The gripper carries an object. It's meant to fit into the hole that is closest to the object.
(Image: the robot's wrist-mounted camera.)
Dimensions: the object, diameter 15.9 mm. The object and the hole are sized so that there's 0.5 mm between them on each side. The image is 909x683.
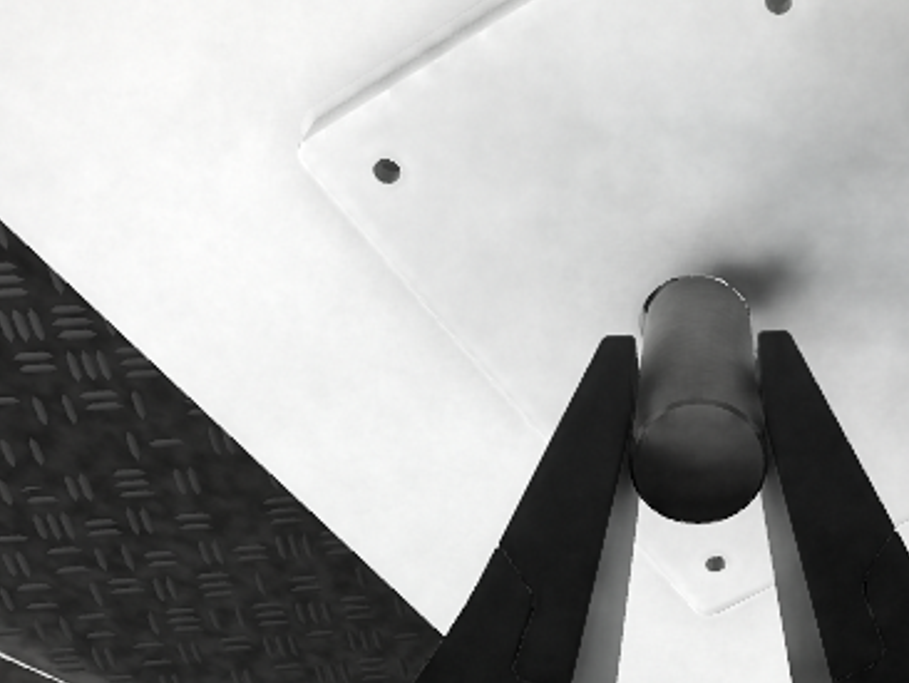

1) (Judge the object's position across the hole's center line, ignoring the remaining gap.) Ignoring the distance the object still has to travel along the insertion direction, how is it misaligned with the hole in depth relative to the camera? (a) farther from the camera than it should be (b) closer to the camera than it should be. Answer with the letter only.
b

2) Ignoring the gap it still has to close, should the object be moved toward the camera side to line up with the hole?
No
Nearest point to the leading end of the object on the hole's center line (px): (696, 345)
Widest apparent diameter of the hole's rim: 109 px
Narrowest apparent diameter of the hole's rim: 92 px
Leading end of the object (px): (698, 325)
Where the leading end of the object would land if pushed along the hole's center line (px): (697, 303)
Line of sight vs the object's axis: 19°
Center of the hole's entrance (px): (695, 323)

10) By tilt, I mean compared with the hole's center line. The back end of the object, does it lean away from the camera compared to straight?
No

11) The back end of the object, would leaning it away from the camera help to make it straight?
Yes
